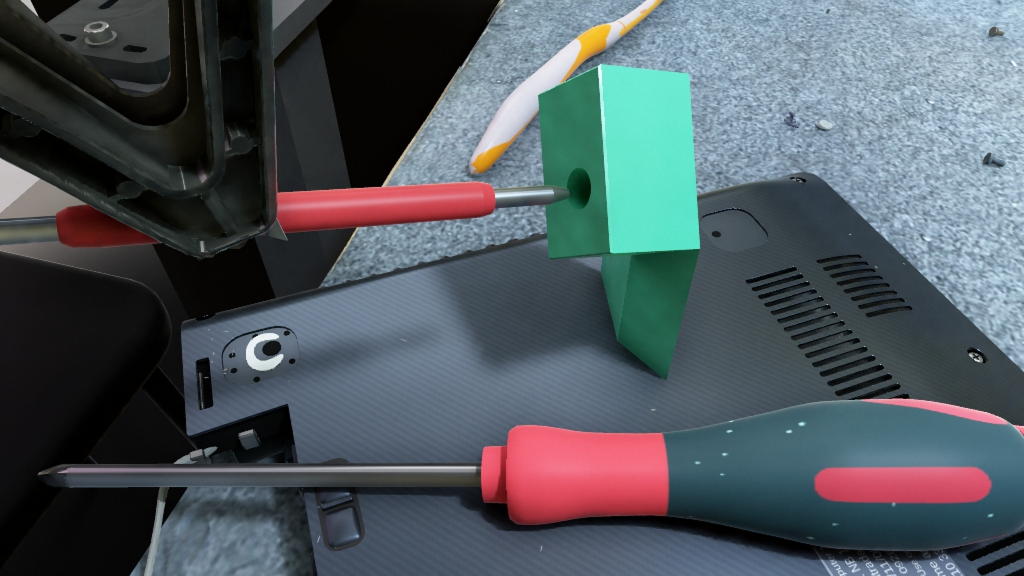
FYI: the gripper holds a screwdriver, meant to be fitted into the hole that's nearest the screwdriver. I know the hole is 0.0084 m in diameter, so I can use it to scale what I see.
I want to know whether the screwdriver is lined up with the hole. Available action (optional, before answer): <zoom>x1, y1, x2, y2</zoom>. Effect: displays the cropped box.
<zoom>400, 30, 640, 270</zoom>
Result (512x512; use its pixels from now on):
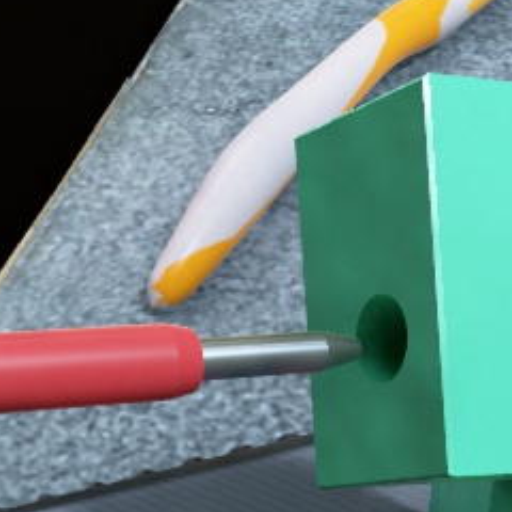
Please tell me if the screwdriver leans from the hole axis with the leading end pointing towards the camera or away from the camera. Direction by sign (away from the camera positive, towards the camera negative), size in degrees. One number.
-4
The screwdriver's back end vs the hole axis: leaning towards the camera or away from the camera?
away
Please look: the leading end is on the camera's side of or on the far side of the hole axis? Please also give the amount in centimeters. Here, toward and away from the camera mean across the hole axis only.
camera's side, 0.28 cm
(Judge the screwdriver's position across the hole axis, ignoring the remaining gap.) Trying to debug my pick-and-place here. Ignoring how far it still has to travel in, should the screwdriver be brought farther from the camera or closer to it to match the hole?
Farther
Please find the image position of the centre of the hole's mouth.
(381, 338)
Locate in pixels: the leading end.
(357, 349)
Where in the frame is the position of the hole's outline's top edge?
(381, 293)
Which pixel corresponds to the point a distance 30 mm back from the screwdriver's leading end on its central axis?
(41, 370)
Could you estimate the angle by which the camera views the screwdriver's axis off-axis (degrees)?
60°
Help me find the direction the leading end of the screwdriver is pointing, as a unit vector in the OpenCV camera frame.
[0.90, -0.11, 0.42]
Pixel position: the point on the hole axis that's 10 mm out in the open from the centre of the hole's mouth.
(290, 338)
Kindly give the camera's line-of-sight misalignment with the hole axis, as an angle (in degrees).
55°
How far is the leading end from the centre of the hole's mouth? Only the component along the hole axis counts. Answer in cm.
0.46 cm
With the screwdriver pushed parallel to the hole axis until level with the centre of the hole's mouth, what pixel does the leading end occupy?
(398, 348)
